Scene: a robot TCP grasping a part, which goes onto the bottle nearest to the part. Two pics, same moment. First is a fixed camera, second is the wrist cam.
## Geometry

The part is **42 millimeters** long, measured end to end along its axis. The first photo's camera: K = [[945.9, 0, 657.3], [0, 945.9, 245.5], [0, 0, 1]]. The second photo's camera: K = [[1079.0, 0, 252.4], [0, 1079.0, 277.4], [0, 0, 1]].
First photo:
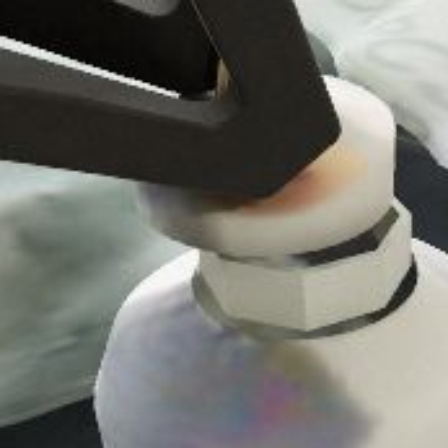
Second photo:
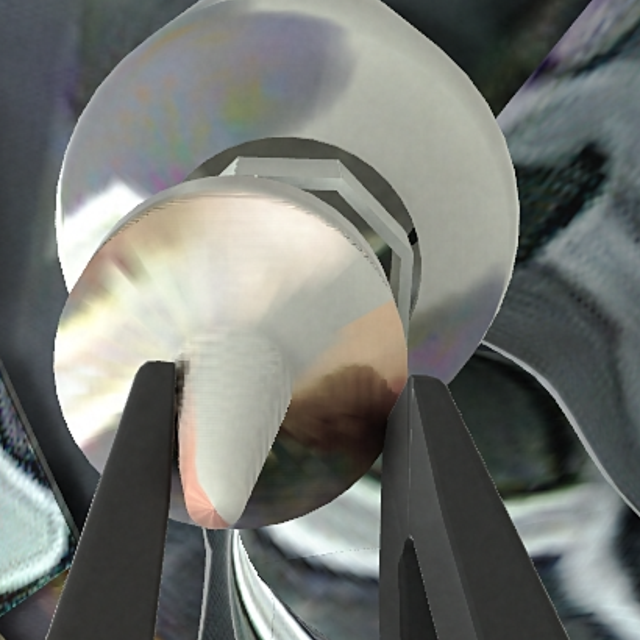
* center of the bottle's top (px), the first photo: (305, 215)
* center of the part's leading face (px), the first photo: (270, 193)
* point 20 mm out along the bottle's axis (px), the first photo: (297, 98)
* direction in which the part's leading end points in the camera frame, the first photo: [-0.17, 0.83, 0.54]
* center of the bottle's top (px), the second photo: (283, 300)
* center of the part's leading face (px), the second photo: (235, 330)
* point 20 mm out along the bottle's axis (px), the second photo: (283, 367)
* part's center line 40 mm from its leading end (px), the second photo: (215, 498)
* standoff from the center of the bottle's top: 1.8 mm
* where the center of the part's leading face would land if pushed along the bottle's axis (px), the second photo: (235, 325)
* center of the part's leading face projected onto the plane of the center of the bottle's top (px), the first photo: (271, 203)
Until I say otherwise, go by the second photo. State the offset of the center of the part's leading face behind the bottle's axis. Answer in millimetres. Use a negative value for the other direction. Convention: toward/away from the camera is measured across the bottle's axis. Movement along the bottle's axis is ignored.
3.5
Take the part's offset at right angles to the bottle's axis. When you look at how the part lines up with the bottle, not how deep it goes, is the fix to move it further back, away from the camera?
No
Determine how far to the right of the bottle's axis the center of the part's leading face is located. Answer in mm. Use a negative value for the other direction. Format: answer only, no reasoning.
-5.4
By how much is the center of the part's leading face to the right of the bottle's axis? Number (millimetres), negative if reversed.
-5.4
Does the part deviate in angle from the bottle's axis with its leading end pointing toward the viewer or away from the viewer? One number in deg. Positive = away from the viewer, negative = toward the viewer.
1.2
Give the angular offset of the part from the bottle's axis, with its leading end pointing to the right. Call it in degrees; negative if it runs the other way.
-0.4
